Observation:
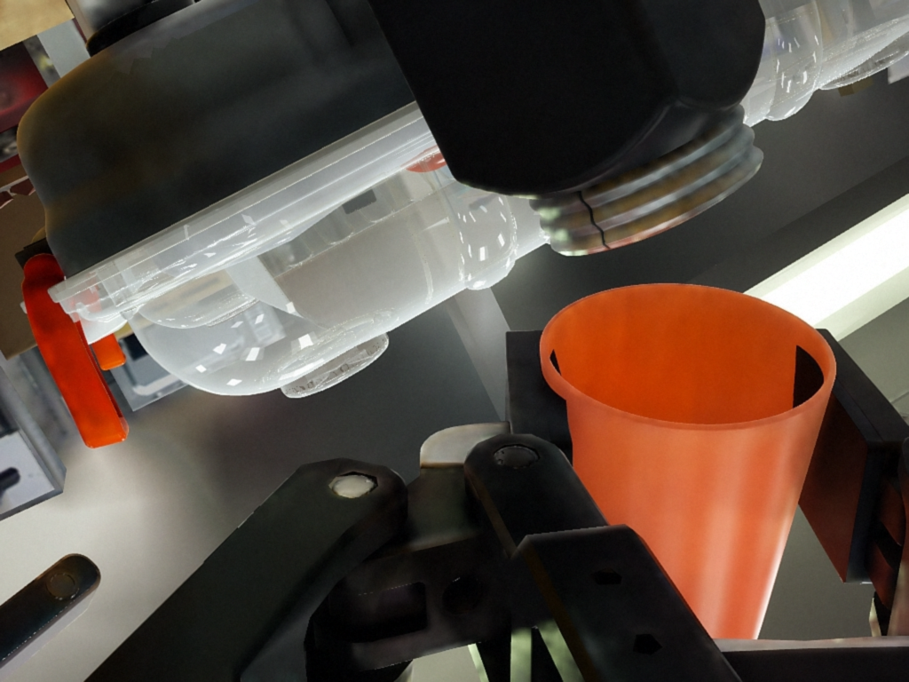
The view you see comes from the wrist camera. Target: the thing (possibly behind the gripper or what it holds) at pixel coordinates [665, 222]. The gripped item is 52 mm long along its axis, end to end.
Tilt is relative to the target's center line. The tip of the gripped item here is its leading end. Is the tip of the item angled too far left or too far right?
Too far right
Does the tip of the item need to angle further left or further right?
Further left
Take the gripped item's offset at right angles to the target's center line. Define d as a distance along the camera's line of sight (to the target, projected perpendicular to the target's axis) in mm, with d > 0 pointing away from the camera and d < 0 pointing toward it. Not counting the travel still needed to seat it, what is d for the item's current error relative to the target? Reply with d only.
-2.4
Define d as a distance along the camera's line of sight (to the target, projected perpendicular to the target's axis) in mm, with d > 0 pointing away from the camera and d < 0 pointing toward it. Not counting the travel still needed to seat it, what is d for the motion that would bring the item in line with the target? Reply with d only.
2.4
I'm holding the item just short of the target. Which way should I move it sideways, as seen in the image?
Right.
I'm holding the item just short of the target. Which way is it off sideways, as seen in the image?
Left.
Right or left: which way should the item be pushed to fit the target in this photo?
It should be pushed to the right.
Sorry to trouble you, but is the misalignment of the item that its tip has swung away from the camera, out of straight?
No
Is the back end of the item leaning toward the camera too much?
No
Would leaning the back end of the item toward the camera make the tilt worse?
No
